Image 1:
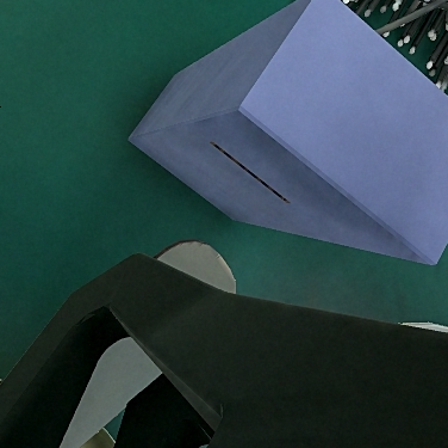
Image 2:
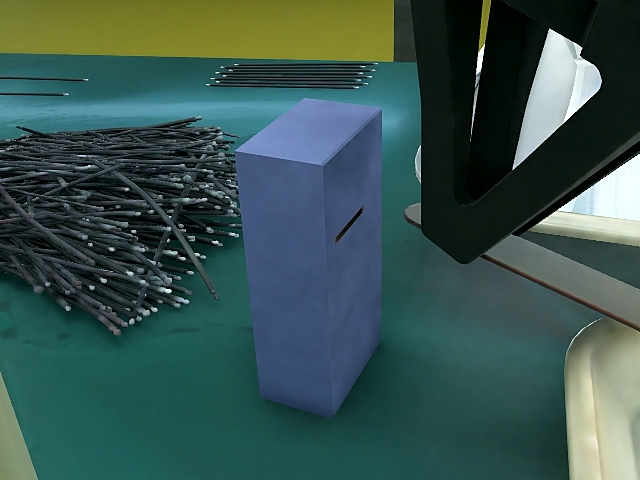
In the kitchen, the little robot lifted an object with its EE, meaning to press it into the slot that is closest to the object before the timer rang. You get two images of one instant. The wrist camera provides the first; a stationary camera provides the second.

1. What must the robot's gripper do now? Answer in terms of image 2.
Tilt the object's tail end 13 degrees toward the top of the picture and 12 degrees further from the camera, pivoting on its leading end. Twist it 9 degrees anticlockwise, as seen from its tail end. Move the object 7.6 mm toward the bottom of the picture and 2.4 mm further from the camera. Then guide it straight in.
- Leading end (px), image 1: (224, 260)
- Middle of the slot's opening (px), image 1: (250, 173)
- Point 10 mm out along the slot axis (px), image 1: (222, 216)
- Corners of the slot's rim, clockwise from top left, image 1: (213, 145), (216, 144), (287, 200), (283, 200)
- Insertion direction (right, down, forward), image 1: [0.56, -0.79, 0.26]
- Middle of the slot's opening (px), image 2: (349, 224)
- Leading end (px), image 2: (411, 206)
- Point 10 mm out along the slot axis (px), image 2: (383, 230)
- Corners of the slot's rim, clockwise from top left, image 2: (362, 206), (362, 212), (336, 242), (336, 236)
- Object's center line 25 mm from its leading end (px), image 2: (494, 244)
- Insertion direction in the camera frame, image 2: [-0.91, -0.18, 0.38]
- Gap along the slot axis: 17.1 mm
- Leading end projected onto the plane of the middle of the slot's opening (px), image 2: (351, 196)
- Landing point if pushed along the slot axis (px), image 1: (275, 179)
